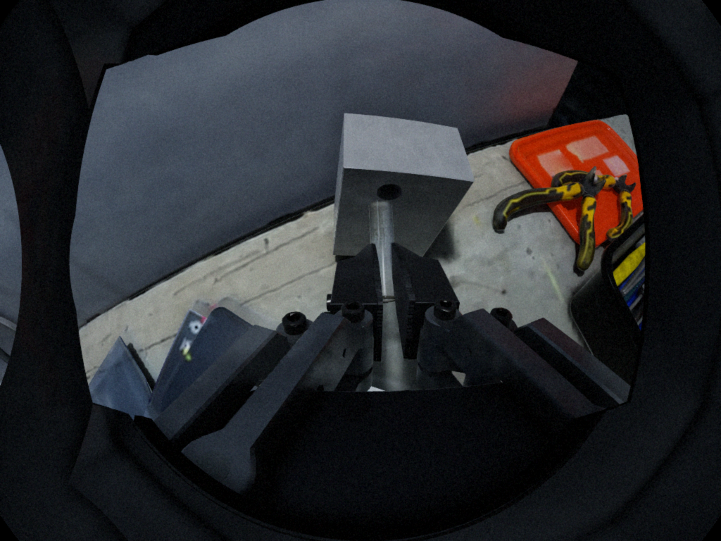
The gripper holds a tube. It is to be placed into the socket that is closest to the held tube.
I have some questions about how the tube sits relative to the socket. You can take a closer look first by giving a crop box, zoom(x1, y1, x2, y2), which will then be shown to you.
zoom(330, 180, 450, 300)
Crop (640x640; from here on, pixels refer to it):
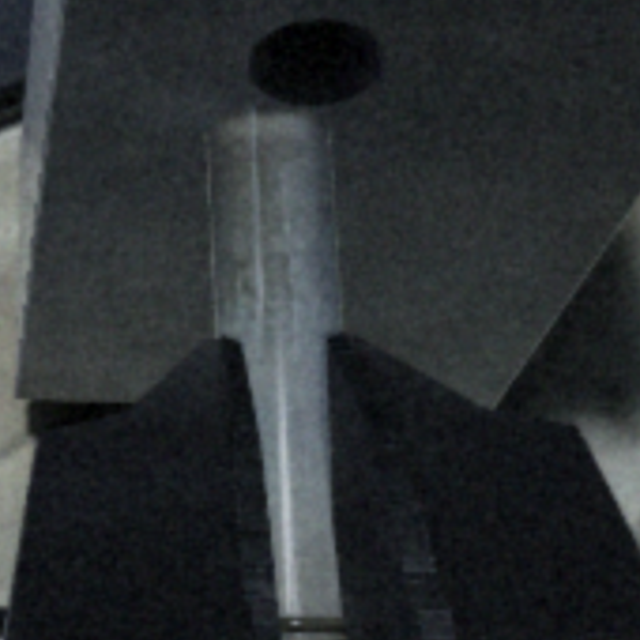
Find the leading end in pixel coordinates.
[267, 134]
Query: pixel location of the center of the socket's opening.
[316, 63]
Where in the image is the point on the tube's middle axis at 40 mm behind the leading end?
[292, 590]
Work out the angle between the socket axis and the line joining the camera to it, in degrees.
52°
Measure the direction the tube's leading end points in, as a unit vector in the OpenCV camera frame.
[-0.03, -0.96, 0.28]
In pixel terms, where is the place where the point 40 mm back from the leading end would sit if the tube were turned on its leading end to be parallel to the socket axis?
[296, 572]
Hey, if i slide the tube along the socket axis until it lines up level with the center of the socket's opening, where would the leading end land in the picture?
[267, 124]
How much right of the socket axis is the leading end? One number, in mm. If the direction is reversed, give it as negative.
-4.5
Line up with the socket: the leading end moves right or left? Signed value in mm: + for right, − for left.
4.5
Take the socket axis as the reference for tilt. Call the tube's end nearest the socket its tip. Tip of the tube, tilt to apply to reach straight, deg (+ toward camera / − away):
-7°
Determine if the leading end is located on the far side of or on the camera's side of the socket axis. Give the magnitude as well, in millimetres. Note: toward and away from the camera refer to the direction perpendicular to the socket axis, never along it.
far side, 8.0 mm
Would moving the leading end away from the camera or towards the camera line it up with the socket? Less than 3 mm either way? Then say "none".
towards
